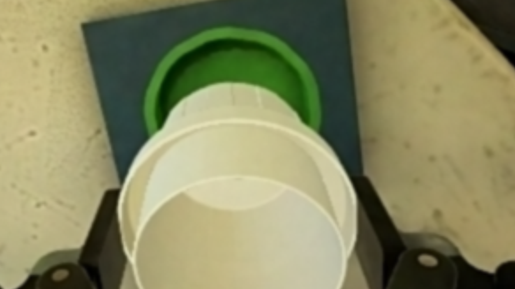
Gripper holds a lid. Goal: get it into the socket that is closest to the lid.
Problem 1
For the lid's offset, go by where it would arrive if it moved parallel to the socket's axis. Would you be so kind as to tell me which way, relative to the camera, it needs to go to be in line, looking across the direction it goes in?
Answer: Toward the camera

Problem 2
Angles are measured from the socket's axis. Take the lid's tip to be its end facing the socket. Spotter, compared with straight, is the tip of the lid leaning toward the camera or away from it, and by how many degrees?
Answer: Toward the camera, 6°

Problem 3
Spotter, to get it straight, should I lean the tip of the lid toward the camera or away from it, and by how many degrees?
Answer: Away from the camera, 6°

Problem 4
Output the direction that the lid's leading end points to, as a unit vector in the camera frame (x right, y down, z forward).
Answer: [0.06, -0.38, 0.92]

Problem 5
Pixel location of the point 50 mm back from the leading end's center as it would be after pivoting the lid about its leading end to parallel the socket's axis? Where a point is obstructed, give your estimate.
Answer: [234, 215]

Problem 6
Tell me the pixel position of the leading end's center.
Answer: [232, 149]

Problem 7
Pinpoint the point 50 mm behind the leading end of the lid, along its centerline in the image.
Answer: [236, 231]

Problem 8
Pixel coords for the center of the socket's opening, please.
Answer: [231, 114]

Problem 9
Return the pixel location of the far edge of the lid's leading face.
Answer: [234, 210]

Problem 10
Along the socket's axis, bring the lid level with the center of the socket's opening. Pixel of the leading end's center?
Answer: [231, 144]

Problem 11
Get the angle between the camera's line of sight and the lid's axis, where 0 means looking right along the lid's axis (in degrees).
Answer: 29 degrees
